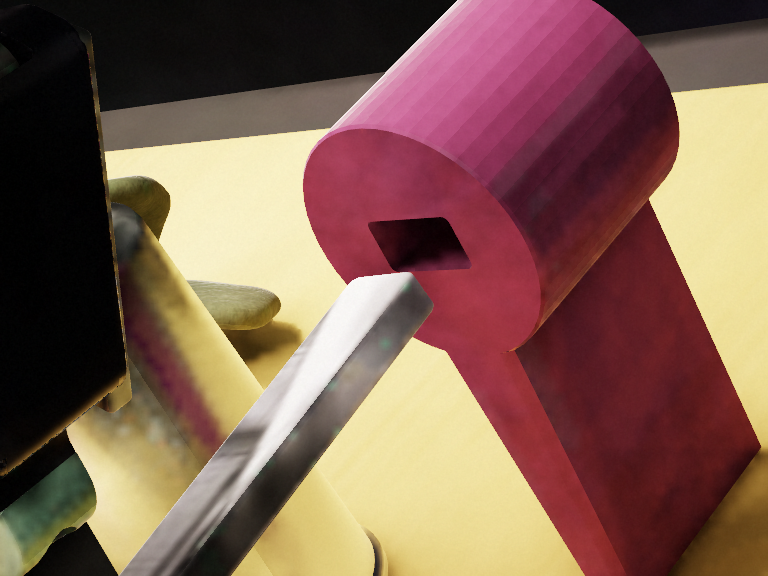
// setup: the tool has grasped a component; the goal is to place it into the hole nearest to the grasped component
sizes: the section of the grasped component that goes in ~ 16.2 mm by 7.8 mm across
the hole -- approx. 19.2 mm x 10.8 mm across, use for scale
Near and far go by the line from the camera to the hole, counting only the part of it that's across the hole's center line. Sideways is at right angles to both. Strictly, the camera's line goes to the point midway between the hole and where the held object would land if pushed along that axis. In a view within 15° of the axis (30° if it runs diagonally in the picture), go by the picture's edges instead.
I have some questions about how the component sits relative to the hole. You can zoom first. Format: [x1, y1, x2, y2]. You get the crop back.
[130, 120, 570, 560]
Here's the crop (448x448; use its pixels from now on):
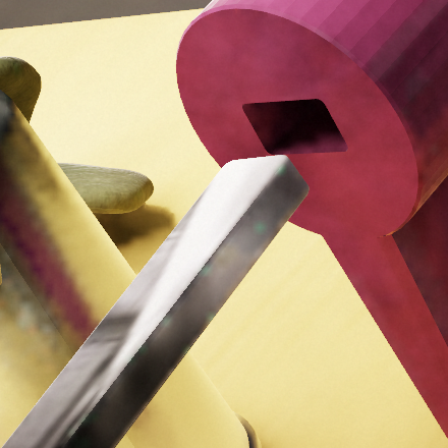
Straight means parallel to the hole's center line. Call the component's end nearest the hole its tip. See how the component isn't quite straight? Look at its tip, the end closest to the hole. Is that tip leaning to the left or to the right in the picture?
Left
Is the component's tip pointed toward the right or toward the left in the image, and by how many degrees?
Toward the left, 4°
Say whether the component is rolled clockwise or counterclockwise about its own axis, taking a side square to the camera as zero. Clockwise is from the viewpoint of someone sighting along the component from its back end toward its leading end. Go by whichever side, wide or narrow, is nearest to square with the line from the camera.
clockwise
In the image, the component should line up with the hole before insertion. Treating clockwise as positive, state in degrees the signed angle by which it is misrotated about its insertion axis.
-5°
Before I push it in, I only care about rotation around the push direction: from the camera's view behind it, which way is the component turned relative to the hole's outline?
Counterclockwise
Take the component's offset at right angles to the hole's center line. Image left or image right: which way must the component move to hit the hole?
Image left
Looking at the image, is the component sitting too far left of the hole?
No
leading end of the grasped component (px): x=271, y=171
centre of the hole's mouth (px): x=294, y=127
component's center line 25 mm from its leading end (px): x=191, y=274
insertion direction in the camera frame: [0.56, -0.61, 0.57]
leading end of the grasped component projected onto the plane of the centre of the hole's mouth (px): x=304, y=134
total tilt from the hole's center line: 4 degrees
